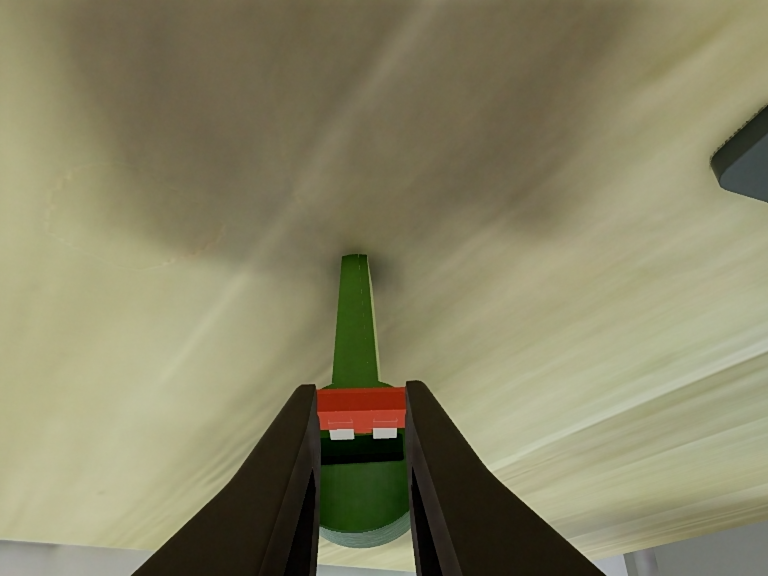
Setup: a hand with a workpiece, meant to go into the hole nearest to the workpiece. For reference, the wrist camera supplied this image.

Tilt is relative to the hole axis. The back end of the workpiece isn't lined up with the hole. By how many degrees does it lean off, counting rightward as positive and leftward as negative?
+4.6°

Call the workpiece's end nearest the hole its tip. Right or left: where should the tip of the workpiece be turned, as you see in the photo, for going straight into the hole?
right

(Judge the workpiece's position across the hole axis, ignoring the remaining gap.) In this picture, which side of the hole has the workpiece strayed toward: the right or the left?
It has strayed toward the right.

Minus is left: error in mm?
2 mm

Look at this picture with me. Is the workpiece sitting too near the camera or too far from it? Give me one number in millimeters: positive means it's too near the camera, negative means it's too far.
-1 mm

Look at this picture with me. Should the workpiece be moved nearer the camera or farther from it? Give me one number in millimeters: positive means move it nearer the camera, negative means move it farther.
+1 mm

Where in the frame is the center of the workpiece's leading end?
(363, 437)

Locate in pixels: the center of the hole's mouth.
(355, 449)

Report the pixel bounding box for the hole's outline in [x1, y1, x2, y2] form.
[307, 433, 403, 465]

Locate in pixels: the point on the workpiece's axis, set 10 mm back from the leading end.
(362, 419)

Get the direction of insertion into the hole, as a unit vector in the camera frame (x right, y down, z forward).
[0.08, 0.56, 0.83]

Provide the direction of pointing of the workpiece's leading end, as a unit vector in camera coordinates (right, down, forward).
[-0.01, 0.56, 0.83]

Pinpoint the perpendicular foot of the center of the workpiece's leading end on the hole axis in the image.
(354, 447)

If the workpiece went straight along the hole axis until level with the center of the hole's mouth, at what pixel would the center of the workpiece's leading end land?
(364, 439)
